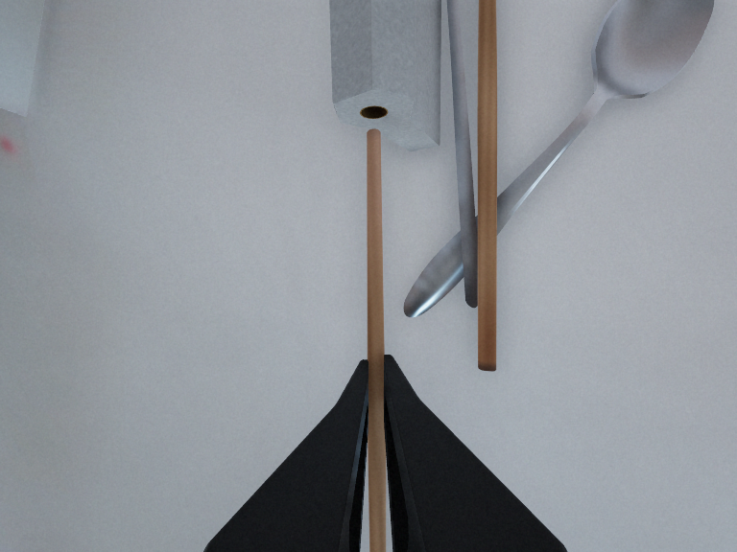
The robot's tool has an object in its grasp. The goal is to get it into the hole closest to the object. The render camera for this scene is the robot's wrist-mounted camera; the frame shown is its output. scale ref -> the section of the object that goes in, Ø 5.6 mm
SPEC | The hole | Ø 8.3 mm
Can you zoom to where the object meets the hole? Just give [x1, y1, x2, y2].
[290, 90, 440, 240]
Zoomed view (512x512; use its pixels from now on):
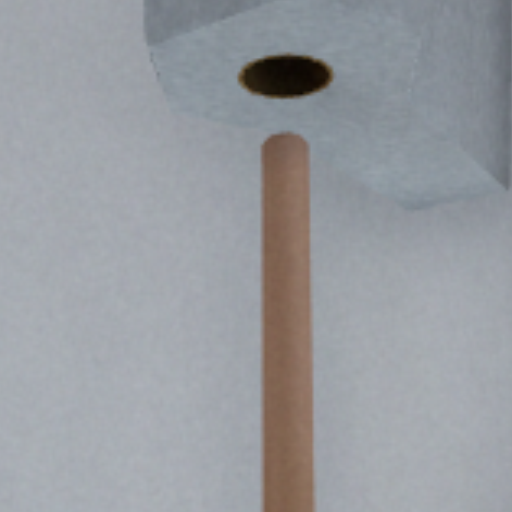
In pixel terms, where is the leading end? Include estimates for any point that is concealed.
[285, 137]
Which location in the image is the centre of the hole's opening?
[285, 77]
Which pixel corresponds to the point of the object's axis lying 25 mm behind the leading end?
[287, 406]
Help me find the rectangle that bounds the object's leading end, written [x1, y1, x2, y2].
[261, 130, 309, 143]
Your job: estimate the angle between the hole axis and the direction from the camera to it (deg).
67°
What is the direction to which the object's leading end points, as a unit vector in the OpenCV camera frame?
[-0.01, -0.98, -0.22]
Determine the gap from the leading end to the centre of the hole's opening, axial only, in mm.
5 mm
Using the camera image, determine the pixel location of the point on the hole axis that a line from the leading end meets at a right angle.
[286, 135]
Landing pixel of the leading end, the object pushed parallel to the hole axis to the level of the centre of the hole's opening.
[284, 79]
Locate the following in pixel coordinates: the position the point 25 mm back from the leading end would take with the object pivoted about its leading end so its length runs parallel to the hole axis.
[289, 404]
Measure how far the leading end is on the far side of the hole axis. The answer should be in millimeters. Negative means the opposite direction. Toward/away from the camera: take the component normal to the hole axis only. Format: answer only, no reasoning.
0
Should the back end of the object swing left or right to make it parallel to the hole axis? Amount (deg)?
0°
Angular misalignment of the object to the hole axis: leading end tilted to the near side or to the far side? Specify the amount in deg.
Near side, 6°
